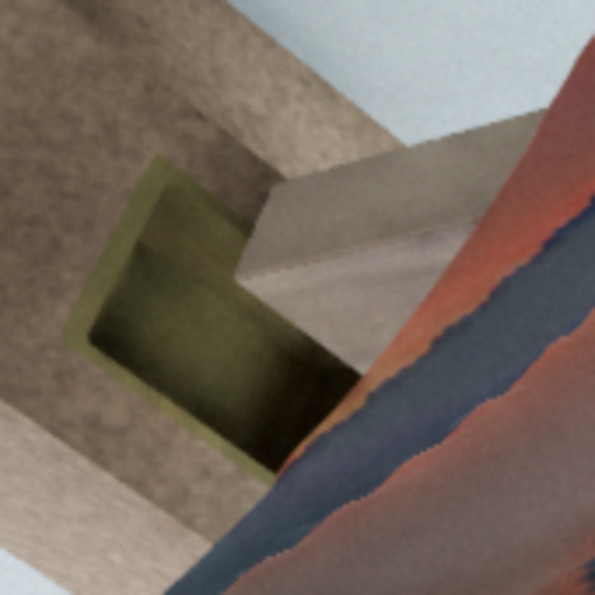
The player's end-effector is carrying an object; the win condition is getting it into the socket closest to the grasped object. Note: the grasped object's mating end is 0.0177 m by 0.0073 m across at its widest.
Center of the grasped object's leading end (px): [351, 306]
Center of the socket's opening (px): [257, 353]
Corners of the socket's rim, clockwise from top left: [169, 178], [416, 365], [343, 523], [85, 340]
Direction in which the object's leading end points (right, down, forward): [-0.63, 0.17, 0.76]
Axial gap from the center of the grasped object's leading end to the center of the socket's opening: 4.1 mm
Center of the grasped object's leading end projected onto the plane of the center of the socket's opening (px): [314, 310]

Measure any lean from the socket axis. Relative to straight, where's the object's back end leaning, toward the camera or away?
It's leaning away from the camera.

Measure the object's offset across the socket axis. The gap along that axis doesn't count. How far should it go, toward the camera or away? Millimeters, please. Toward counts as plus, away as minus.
+4.7 mm

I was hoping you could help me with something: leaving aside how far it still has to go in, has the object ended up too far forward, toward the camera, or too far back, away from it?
back

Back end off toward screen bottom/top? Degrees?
Toward screen top, 4°
